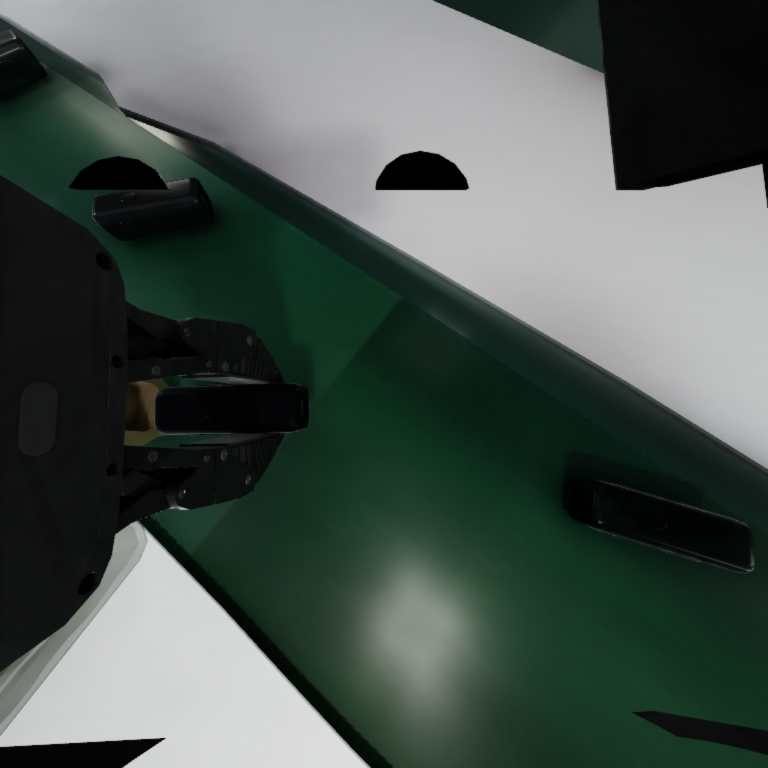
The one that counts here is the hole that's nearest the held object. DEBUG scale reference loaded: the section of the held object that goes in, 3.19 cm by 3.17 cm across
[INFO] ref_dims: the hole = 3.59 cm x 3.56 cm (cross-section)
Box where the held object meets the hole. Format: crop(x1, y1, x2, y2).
crop(10, 260, 340, 590)
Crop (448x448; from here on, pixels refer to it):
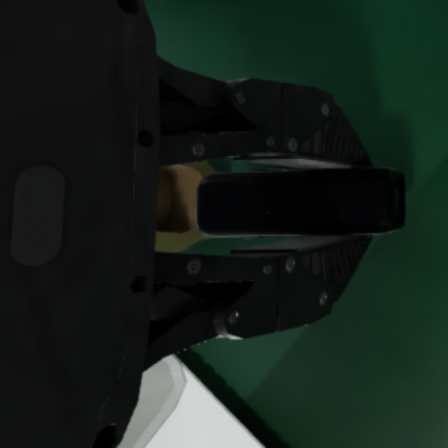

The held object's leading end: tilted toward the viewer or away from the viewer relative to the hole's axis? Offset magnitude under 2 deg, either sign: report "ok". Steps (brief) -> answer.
Leading end at [219, 204]
50 mm back along its center line: [310, 202]
If it were straight, that would be at [314, 202]
The difference has a component of 3.7 px toward the viewer
At about 1.08 px/mm, that's 3.7 / 1.08 = 3.4 mm
Its tail end leans asin(3.4 / 50) = 4° that way, so its leading end points away from the viewer
Answer: away

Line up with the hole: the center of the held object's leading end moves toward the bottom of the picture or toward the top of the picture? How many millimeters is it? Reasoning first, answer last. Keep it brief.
Leading end at [219, 204], hole at [170, 197]
Gap along the axis ≈ 25.6 mm
Pushed straight in, it lands at [170, 205]
Its miss has a component of 8.2 px toward the bottom of the picture
Scale that way ≈ 1.94 px/mm
Offset = 8.2 / 1.94 = 4.2 mm
Answer: up, 4.2 mm

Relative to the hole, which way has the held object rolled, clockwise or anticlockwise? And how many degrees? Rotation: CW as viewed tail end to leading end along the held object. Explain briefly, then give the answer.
Across its leading end, its midline runs from [218, 231] to [220, 177]
Matched to the hole, that would run from [214, 231] to [223, 178]
So it's rolled about 10° anticlockwise
Answer: anticlockwise, 10 deg

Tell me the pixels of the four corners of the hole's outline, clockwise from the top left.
[144, 154], [205, 171], [193, 234], [127, 228]

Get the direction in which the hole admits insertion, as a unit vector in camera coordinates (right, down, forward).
[-1.00, 0.02, 0.02]
